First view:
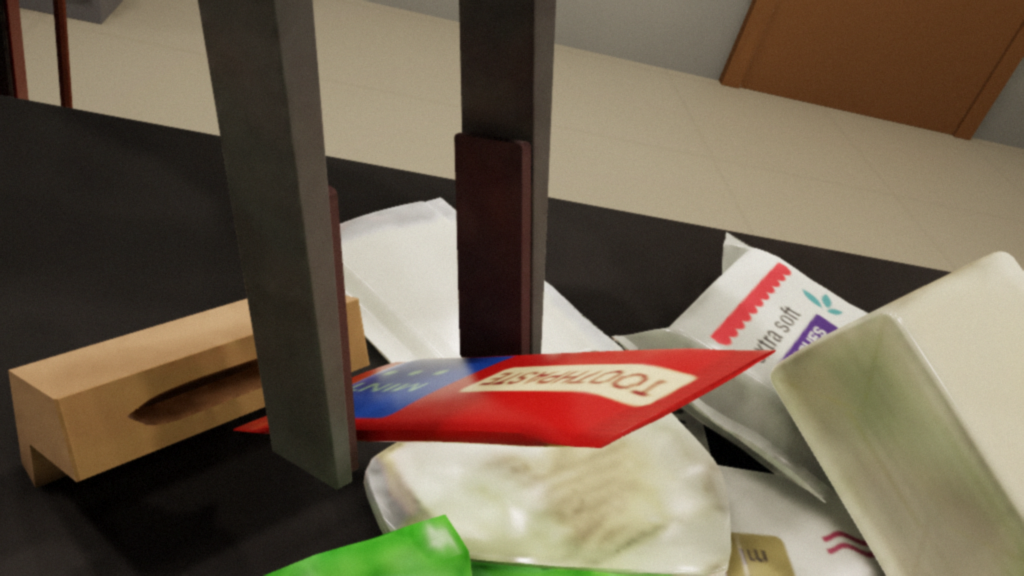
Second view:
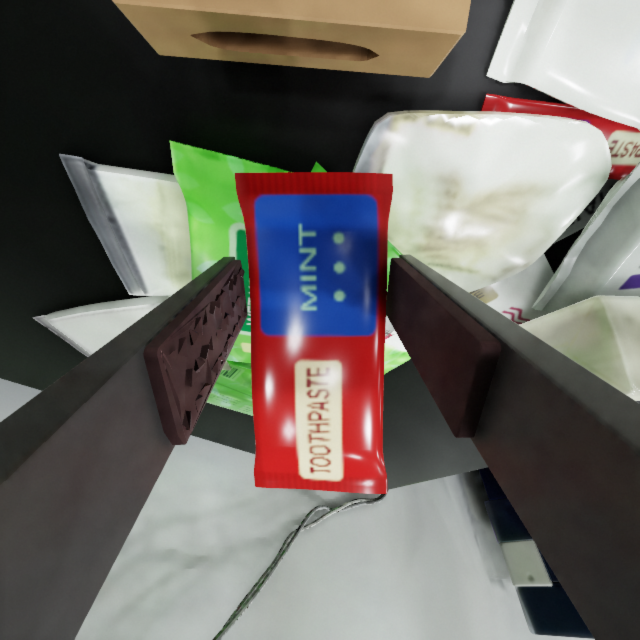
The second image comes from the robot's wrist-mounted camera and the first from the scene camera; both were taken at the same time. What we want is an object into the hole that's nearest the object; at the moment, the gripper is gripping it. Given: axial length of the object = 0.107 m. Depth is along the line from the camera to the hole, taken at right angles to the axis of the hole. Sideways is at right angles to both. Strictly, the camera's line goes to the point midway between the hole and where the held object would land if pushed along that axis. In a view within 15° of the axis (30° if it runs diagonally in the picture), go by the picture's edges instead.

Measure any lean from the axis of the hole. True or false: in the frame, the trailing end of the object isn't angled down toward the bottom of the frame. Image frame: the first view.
True
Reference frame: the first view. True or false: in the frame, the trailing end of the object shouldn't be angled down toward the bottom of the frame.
False
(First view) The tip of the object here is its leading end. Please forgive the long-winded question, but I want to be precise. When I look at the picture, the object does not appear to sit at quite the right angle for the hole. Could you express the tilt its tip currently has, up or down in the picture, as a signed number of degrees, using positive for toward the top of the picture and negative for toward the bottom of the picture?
-11°
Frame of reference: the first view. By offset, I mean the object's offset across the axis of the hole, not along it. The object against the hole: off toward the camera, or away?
away
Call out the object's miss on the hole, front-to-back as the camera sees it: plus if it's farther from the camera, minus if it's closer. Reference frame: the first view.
+6.7 mm
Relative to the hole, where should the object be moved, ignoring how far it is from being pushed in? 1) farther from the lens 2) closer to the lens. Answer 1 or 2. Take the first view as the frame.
2
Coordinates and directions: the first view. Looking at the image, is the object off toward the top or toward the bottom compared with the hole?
It's off toward the top of the image.
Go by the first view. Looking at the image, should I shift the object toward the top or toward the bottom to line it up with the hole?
Shift it toward the bottom of the image.
